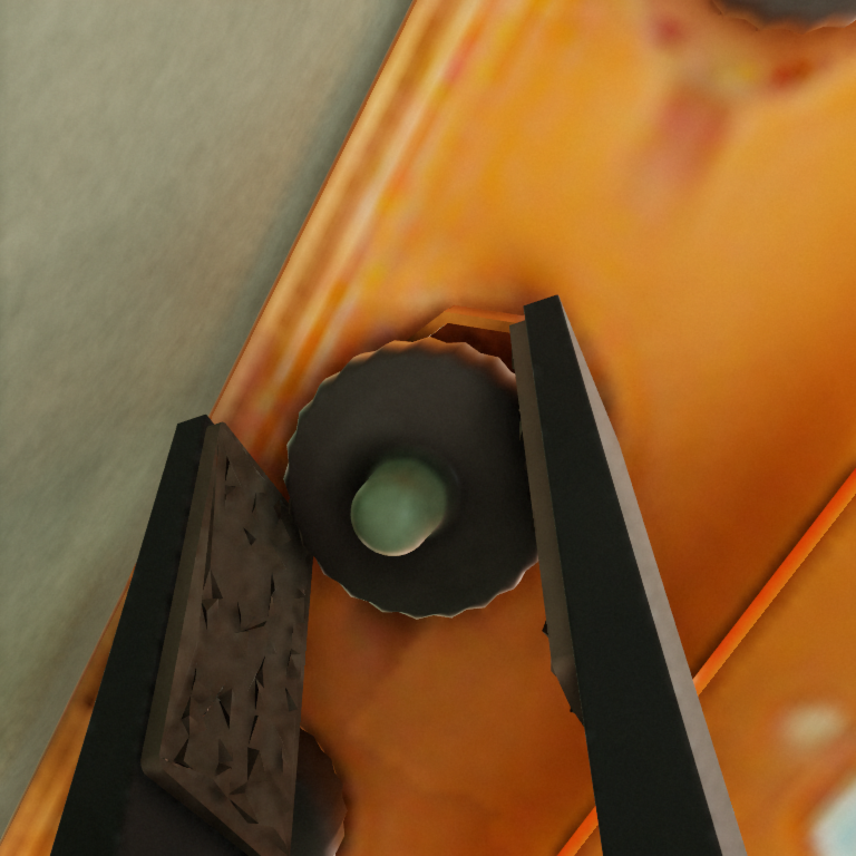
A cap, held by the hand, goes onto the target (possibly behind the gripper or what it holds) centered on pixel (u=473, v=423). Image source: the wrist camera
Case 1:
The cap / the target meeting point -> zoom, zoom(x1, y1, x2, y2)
zoom(280, 260, 760, 740)
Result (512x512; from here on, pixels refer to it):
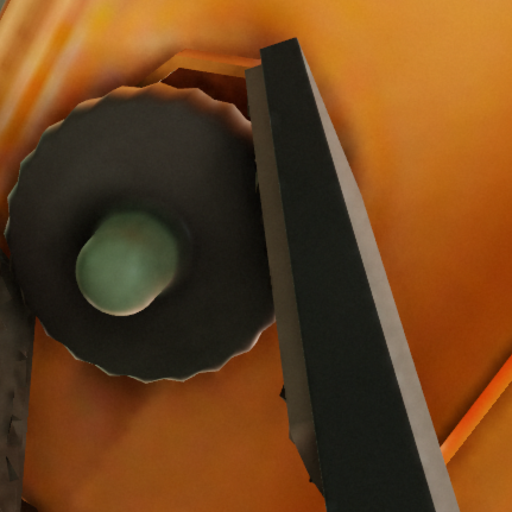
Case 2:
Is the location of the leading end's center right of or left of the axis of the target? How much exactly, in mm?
5 mm left
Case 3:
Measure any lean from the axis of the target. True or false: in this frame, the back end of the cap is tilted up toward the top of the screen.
True
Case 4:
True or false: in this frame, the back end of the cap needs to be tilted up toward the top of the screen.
False
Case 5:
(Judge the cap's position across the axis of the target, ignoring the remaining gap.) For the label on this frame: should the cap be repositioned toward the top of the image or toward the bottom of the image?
Top
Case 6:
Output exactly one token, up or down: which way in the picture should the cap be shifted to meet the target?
up
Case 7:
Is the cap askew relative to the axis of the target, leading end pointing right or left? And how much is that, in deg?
1.2° left
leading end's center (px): (161, 225)
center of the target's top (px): (206, 174)
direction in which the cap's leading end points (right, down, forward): [0.21, -0.19, 0.96]
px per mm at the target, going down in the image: 7.8
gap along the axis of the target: 3 mm
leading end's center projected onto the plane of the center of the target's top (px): (166, 218)
